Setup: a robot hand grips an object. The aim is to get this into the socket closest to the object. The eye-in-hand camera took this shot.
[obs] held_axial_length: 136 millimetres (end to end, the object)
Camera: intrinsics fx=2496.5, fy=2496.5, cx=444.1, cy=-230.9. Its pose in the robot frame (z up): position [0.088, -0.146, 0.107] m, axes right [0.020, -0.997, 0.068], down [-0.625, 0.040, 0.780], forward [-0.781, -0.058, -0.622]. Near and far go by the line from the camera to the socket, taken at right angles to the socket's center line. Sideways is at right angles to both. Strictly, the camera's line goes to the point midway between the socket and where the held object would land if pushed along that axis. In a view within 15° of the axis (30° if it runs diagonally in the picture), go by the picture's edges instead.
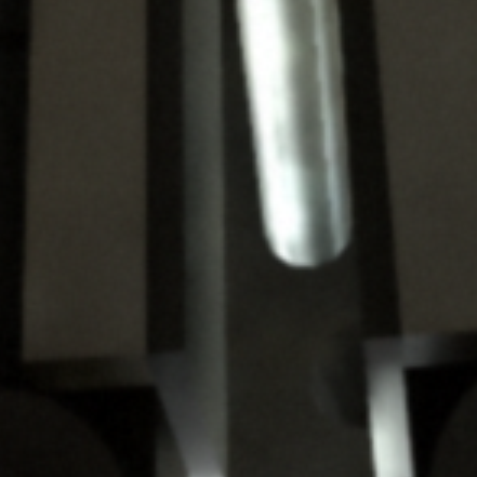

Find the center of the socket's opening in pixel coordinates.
[366, 372]
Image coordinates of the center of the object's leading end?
[308, 228]
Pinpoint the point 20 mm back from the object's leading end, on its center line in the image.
[291, 66]
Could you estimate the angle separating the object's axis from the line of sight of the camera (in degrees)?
29°
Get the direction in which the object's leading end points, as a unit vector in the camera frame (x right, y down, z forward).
[0.01, 0.64, 0.77]
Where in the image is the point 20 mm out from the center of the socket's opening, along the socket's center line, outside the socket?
[310, 247]
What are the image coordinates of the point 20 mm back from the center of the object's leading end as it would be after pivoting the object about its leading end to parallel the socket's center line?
[241, 77]
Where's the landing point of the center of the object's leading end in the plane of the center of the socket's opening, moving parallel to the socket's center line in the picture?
[364, 353]
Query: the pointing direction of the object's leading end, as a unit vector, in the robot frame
[-1.00, -0.03, 0.02]
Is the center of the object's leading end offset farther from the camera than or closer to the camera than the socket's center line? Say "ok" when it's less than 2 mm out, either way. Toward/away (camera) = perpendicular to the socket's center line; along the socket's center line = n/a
ok
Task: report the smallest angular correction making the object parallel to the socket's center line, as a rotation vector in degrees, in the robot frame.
[0, -1, 9]
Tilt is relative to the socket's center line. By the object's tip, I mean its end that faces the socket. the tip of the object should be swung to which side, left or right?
right
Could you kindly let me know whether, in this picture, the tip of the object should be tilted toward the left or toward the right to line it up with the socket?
The tip should be tilted toward the right.
